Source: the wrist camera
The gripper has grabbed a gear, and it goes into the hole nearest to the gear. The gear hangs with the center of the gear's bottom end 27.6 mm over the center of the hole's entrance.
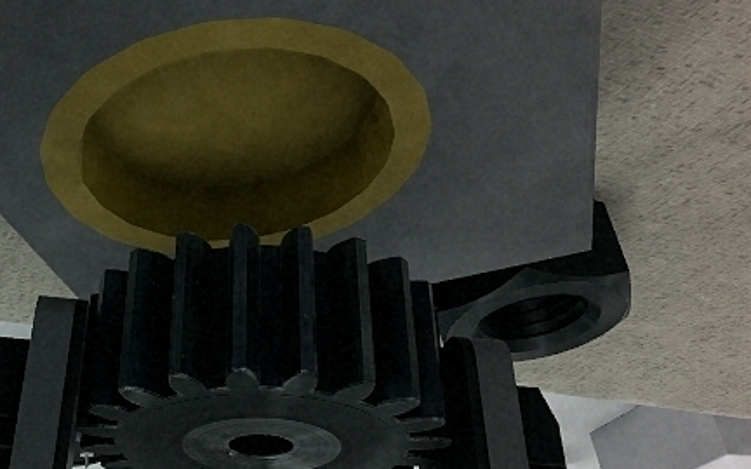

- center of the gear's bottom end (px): [261, 314]
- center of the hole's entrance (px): [236, 157]
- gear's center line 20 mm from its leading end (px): [260, 446]
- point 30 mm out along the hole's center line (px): [256, 323]
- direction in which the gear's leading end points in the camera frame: [0.04, -0.83, 0.56]
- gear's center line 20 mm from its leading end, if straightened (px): [277, 446]
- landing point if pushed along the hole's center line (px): [242, 164]
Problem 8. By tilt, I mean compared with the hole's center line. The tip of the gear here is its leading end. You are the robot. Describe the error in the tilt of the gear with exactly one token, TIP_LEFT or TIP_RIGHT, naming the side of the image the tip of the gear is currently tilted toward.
TIP_RIGHT
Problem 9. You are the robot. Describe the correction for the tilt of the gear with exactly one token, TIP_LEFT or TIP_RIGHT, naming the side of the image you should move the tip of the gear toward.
TIP_LEFT
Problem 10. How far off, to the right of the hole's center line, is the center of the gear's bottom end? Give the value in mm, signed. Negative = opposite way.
0.9
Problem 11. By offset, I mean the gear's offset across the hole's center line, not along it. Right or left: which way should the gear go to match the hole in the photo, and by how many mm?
Left, 0.9 mm
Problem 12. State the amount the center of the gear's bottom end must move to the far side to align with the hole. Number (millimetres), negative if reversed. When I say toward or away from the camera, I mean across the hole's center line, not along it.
-2.2
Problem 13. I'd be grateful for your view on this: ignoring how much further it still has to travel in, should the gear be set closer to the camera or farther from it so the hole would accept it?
closer
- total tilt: 6 degrees
